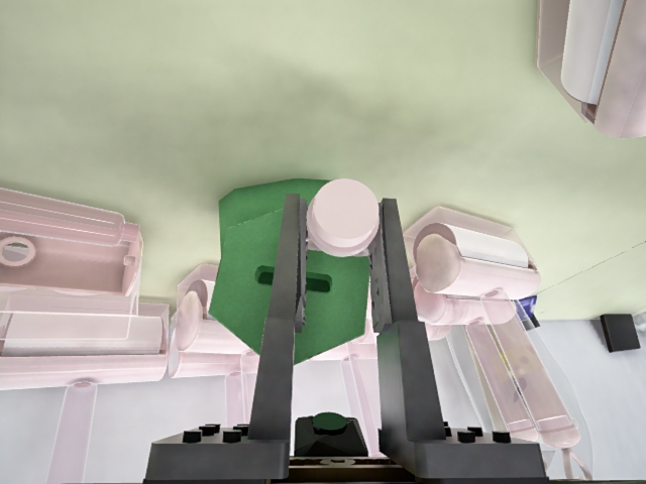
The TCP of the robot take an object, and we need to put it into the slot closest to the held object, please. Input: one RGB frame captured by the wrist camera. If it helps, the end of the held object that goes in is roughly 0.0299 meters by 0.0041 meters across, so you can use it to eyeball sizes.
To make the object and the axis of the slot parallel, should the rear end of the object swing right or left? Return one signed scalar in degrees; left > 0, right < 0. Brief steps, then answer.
Leading end at (332, 249)
30 mm back along its center line: (342, 220)
If it were straight, that would be at (341, 222)
The difference has a component of 0.8 px right
At about 3.23 px/mm, that's 0.8 / 3.23 = 0.2 mm
Its rear end leans asin(0.2 / 30) = 0° that way
So: 0
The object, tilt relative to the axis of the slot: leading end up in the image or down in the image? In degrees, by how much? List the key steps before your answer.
Leading end at (332, 249)
30 mm back along its center line: (342, 220)
If it were straight, that would be at (341, 222)
The difference has a component of 1.6 px up in the image
At about 3.03 px/mm, that's 1.6 / 3.03 = 0.5 mm
Its rear end leans asin(0.5 / 30) = 1° that way, so its leading end points down in the image
So: down, 1°
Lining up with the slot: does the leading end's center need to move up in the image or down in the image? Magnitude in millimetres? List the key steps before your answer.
Leading end at (332, 249), slot at (293, 279)
Gap along the axis ≈ 17.1 mm
Pushed straight in, it lands at (328, 260)
Its miss has a component of 19.0 px up in the image
Scale that way ≈ 2.25 px/mm
Offset = 19.0 / 2.25 = 8.4 mm
So: down, 8.4 mm
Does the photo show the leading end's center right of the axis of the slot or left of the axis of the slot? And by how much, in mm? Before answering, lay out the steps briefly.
Leading end at (332, 249), slot at (293, 279)
Gap along the axis ≈ 17.1 mm
Pushed straight in, it lands at (328, 260)
Its miss has a component of 34.8 px right
Scale that way ≈ 2.3 px/mm
Offset = 34.8 / 2.3 = 15.1 mm
So: right, 15.1 mm
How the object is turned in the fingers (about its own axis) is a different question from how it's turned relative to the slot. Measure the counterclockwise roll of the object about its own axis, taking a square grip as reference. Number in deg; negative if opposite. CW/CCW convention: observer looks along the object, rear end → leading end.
-7
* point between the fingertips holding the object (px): (338, 211)
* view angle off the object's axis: 18°
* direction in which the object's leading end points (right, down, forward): [-0.07, 0.32, 0.94]
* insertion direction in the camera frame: [-0.07, 0.30, 0.95]
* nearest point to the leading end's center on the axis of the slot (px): (293, 270)
